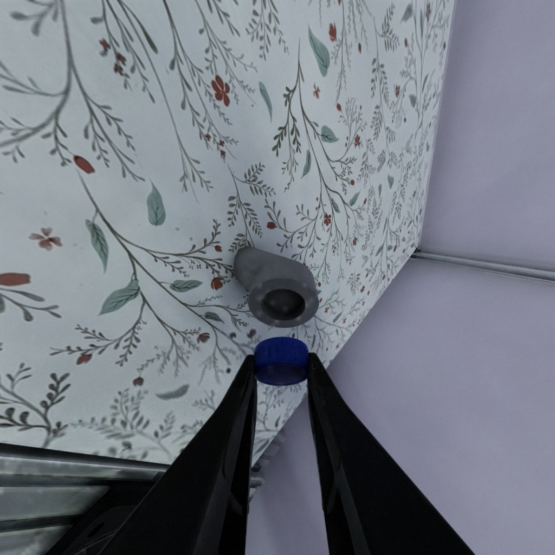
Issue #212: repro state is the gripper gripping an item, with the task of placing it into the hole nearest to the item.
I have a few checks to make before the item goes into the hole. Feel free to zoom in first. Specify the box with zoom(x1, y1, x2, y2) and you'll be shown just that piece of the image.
zoom(230, 280, 350, 400)
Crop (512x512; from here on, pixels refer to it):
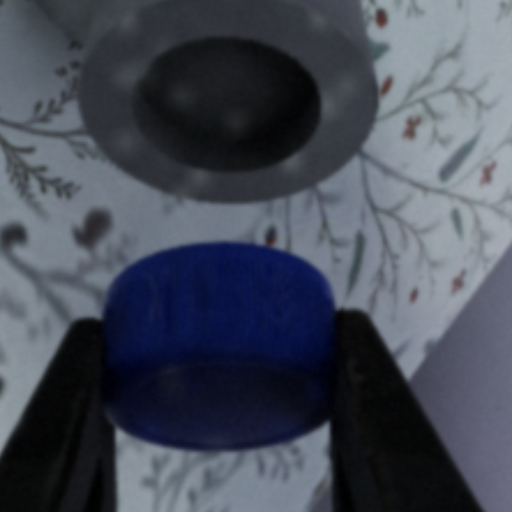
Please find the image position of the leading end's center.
(218, 306)
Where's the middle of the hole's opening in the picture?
(225, 110)
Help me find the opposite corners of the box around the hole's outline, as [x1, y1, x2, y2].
[131, 37, 321, 172]
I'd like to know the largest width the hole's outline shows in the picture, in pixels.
190
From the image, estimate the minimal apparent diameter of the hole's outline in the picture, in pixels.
135
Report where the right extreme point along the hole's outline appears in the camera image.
(321, 114)
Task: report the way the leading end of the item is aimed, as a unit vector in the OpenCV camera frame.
[-0.01, -0.63, 0.78]
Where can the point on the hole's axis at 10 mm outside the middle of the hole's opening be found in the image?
(224, 156)
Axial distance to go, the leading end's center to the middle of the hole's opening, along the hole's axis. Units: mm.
34.9 mm
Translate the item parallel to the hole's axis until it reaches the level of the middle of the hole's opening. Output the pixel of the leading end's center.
(226, 112)
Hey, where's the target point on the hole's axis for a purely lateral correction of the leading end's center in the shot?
(218, 304)
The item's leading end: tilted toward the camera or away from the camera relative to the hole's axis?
toward
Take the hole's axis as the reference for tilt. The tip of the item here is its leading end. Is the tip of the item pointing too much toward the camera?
Yes
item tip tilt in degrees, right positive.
-4
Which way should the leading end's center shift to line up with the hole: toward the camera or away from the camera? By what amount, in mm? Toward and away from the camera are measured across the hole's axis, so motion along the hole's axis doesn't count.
0.6 mm toward
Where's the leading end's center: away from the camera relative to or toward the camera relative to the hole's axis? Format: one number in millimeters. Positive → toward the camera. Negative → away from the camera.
-0.6
